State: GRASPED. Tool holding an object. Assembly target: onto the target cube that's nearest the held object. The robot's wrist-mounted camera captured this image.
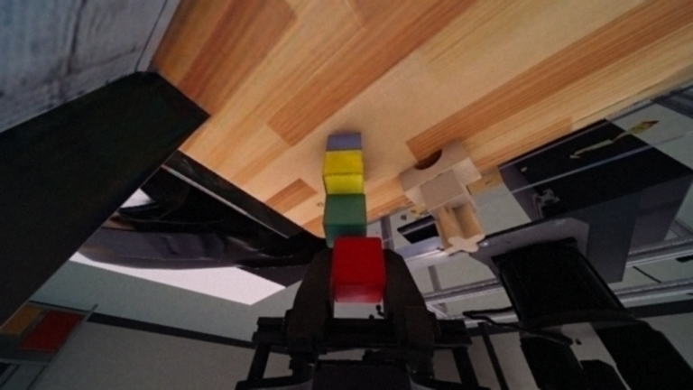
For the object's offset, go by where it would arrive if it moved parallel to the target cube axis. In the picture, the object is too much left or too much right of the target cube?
Too much right
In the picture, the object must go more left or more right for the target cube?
More left
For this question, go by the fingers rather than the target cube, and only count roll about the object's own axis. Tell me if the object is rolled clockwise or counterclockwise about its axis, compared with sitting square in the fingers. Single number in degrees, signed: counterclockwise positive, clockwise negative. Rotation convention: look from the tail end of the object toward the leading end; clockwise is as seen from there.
0
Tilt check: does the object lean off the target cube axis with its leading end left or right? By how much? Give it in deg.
0°
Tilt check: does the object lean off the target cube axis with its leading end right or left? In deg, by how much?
0°
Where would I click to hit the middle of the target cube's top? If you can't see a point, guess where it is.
[345, 237]
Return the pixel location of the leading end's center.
[357, 249]
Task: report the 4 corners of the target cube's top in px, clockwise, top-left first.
[322, 225], [366, 224], [366, 248], [327, 248]
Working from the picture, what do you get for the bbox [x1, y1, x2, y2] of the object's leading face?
[334, 236, 381, 260]
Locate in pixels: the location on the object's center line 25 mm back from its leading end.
[358, 287]
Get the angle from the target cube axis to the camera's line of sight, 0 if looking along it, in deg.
58°
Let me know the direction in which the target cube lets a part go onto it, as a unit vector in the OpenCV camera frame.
[0.02, -0.72, 0.69]
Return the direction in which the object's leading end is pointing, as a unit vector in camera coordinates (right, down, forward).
[0.02, -0.71, 0.70]
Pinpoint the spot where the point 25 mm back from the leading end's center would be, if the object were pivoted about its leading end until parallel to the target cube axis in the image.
[358, 287]
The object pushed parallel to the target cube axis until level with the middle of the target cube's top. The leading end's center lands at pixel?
[357, 237]
